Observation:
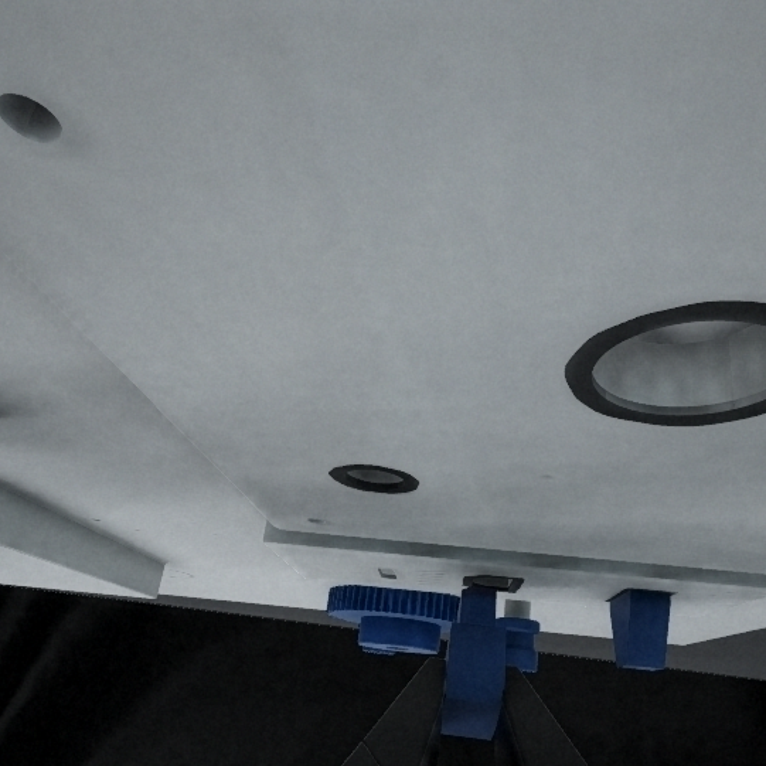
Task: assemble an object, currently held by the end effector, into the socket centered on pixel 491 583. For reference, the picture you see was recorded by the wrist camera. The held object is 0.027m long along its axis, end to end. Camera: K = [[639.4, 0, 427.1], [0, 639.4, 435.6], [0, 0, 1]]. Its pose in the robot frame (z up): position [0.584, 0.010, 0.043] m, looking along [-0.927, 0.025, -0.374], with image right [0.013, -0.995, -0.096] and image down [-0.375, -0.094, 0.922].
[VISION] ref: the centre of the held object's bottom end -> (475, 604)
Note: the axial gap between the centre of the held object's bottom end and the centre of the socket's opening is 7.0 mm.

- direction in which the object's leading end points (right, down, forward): [0.10, -0.72, 0.68]

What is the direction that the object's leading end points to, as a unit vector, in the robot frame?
[-0.36, -0.01, -0.93]

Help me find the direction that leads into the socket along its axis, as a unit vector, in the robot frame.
[0.00, 0.00, -1.00]

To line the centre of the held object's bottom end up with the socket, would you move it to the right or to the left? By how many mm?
right, 3.7 mm

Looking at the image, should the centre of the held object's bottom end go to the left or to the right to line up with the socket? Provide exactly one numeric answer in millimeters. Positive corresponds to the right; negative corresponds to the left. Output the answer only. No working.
3.7
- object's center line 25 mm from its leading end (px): (470, 710)
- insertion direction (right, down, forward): [0.10, -0.92, 0.37]

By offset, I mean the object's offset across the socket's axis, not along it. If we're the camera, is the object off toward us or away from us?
toward us

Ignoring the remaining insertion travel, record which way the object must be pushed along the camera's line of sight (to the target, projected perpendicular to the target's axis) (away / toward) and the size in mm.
Away, 10.5 mm

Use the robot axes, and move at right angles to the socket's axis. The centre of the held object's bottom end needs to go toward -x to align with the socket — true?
yes
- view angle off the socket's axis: 80.5 degrees
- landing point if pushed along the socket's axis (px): (477, 575)

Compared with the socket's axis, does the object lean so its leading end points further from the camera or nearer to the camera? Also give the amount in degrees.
further, 21.0 degrees

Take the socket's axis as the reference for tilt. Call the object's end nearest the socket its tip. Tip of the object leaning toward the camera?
No
